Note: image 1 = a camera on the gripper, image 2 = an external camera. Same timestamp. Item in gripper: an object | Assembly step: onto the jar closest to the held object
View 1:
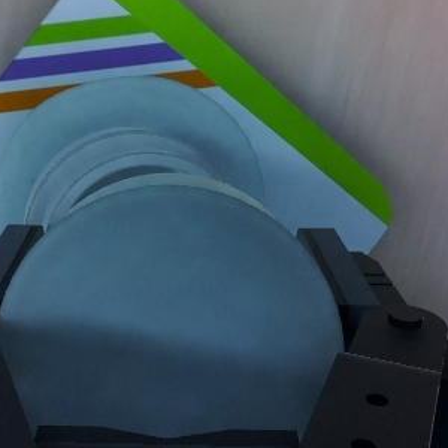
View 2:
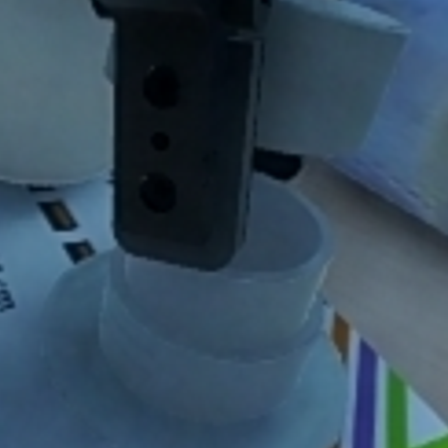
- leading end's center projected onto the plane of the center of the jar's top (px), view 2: (208, 204)
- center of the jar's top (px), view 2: (236, 215)

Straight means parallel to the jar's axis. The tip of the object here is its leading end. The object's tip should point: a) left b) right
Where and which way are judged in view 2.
b

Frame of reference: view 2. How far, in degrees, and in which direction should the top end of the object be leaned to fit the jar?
3° to the left
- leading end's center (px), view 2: (233, 102)
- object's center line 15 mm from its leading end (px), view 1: (168, 344)
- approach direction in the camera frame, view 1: [-0.15, -0.14, 0.98]
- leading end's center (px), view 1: (168, 320)

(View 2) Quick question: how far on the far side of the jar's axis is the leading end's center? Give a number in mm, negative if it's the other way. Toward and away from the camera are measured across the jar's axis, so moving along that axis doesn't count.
1.4
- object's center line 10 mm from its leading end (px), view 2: (249, 53)
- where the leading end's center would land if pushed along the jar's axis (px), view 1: (147, 287)
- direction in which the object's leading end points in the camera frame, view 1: [0.04, -0.12, 0.99]

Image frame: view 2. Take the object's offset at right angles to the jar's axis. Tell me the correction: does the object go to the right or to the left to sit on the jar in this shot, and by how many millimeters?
To the right, 6.6 millimeters

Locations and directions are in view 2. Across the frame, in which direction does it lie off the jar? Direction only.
left
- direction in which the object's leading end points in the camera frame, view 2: [-0.25, 0.87, 0.42]

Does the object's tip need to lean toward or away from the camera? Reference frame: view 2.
It needs to lean away from the camera.

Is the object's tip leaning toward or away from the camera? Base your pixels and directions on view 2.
It's leaning toward the camera.
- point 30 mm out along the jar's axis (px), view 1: (174, 290)
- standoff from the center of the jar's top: 24.7 mm
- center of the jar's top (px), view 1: (147, 256)
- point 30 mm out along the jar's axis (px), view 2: (272, 88)
